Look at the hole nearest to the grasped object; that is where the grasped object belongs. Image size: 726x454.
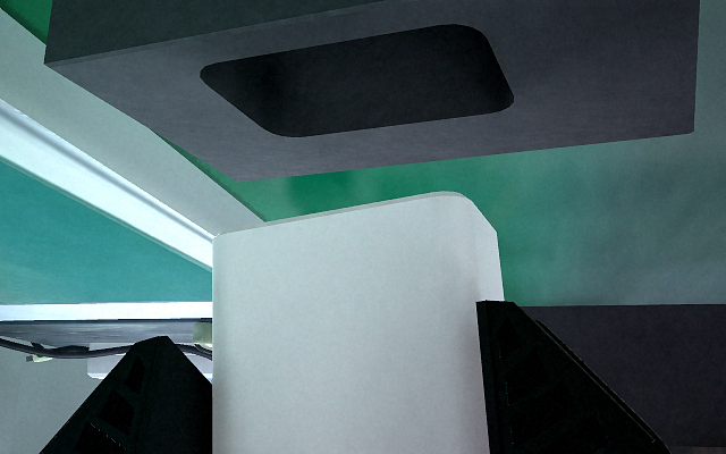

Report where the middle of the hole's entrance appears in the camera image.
(360, 89)

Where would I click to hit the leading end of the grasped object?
(357, 231)

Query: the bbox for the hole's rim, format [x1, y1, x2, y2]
[184, 18, 520, 140]

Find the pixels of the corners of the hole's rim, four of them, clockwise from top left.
(184, 68), (477, 18), (520, 109), (278, 140)

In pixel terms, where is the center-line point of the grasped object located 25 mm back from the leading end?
(366, 400)

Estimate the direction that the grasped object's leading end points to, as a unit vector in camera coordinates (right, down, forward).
[-0.06, -0.95, 0.30]

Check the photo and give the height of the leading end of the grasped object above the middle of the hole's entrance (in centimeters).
2.32 cm

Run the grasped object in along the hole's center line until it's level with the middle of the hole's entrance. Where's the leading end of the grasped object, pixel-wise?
(360, 89)

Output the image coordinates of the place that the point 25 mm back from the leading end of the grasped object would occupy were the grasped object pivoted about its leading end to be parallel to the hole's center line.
(352, 400)

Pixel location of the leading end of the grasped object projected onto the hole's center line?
(356, 231)

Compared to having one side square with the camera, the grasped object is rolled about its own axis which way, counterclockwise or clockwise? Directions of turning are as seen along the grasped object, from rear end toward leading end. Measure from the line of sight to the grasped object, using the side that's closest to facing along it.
Counterclockwise

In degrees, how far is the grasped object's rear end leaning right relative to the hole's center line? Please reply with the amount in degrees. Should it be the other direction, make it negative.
+5

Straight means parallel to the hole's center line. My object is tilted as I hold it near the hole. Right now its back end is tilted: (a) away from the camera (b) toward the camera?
b

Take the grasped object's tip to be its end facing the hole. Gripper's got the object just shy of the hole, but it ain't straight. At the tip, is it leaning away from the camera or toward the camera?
Away

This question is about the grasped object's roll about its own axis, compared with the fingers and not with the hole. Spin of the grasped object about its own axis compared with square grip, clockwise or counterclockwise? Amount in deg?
Counterclockwise, 7°

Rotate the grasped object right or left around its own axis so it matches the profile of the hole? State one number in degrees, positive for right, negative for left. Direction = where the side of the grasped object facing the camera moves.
0
